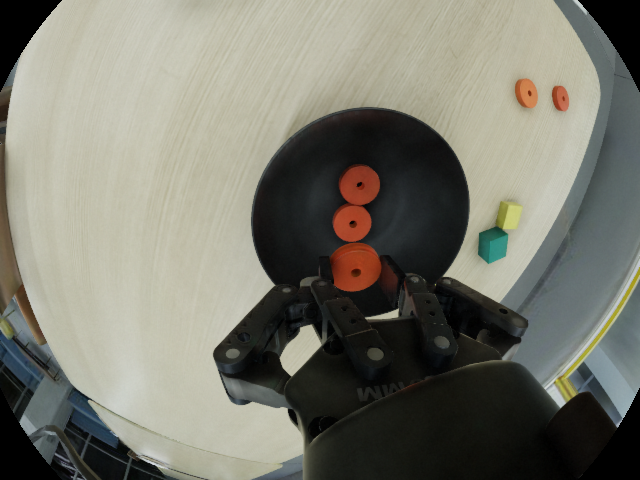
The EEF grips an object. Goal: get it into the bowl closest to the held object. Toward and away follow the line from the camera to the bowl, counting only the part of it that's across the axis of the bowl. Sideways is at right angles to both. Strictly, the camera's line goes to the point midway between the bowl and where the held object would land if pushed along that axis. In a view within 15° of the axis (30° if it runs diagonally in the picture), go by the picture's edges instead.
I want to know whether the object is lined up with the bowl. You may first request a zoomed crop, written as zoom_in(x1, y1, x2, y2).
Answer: zoom_in(170, 40, 540, 410)
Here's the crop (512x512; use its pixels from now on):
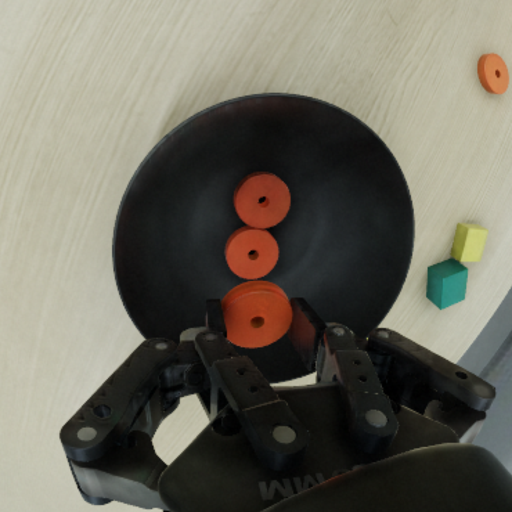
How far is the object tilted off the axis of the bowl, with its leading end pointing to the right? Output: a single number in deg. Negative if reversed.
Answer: 3
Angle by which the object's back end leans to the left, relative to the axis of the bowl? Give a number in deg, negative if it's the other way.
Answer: 3
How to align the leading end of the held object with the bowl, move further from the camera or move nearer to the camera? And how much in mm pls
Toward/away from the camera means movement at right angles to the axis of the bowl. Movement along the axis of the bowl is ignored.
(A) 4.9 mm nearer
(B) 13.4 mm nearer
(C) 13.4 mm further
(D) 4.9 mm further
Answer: B
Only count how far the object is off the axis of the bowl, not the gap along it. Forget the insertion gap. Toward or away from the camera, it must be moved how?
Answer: Toward the camera
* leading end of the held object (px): (253, 309)
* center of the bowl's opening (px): (279, 264)
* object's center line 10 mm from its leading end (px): (257, 321)
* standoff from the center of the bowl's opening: 7.9 mm
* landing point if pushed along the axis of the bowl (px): (251, 301)
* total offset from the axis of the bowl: 25.5 mm
